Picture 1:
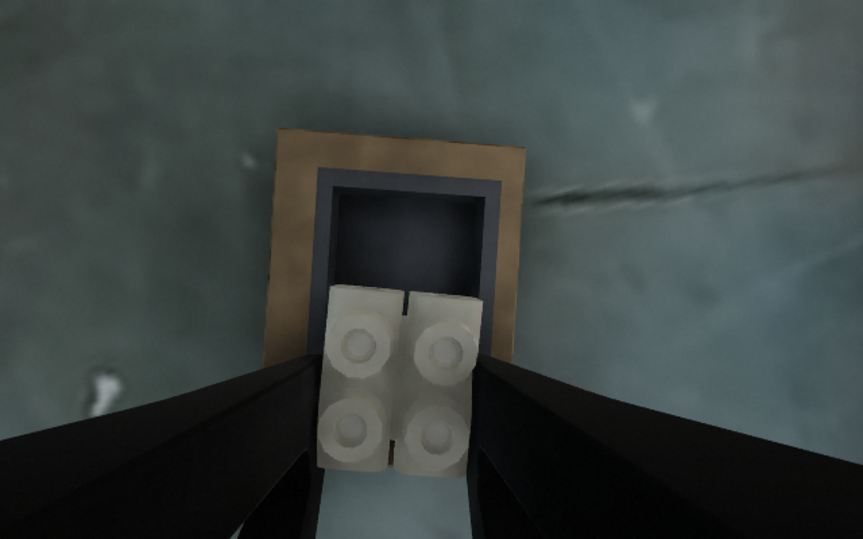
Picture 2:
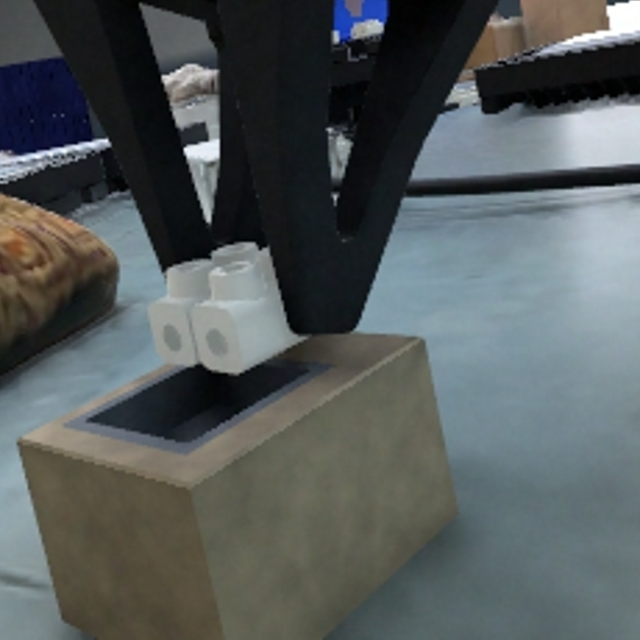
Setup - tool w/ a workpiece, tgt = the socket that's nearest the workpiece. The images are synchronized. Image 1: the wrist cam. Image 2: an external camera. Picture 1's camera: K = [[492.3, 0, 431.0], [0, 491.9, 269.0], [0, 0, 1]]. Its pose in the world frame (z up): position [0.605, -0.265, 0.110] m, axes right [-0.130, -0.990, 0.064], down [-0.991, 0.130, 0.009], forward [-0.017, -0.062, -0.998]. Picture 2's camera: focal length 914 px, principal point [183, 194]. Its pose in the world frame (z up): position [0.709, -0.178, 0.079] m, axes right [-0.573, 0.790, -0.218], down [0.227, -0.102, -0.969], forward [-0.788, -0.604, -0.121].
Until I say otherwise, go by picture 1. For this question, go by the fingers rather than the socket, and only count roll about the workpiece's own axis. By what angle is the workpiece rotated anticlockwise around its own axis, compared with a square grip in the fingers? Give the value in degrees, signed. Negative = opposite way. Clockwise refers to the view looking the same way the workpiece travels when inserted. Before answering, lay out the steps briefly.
Across its leading end, its midline runs from [332, 361] to [465, 373]
Square in the fingers, that would run from [331, 367] to [466, 367]
So it's rolled about 5° clockwise
=> -5
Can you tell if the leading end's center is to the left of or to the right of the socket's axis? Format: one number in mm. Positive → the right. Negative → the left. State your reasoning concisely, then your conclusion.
Leading end at [399, 367], socket at [404, 276]
Gap along the axis ≈ 3.6 mm
Pushed straight in, it lands at [399, 362]
Its miss has a component of 5.2 px to the left
Scale that way ≈ 6.27 px/mm
Offset = 5.2 / 6.27 = 0.8 mm
=> -0.8
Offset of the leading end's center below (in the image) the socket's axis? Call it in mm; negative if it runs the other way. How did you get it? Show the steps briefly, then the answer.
Leading end at [399, 367], socket at [404, 276]
Gap along the axis ≈ 3.6 mm
Pushed straight in, it lands at [399, 362]
Its miss has a component of 86.5 px toward the bottom of the picture
Scale that way ≈ 6.25 px/mm
Offset = 86.5 / 6.25 = 13.8 mm
=> +13.8
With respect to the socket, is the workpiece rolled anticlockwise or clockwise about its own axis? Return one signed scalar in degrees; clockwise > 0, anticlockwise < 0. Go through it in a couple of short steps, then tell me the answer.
Across its leading end, its midline runs from [332, 361] to [465, 373]
Matched to the socket, that would run from [331, 364] to [465, 370]
So it's rolled about 2° clockwise
=> +2
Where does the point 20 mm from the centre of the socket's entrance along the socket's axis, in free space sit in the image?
[406, 280]
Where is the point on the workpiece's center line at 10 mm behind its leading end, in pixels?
[398, 383]
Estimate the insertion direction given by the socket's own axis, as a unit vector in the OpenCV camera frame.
[-0.06, -0.01, 1.00]
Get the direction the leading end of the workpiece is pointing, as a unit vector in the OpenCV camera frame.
[-0.05, -0.01, 1.00]
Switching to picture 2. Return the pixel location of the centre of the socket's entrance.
[197, 395]
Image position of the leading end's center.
[251, 342]
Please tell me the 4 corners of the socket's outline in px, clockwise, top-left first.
[83, 420], [205, 358], [312, 370], [188, 443]
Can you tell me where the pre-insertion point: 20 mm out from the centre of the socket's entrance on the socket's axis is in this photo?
[169, 272]
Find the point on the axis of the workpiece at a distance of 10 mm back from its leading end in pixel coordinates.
[239, 284]
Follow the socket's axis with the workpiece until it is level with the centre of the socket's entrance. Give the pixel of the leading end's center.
[256, 363]
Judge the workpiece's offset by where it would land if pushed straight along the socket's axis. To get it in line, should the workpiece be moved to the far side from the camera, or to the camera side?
To the camera side, 9.2 mm.
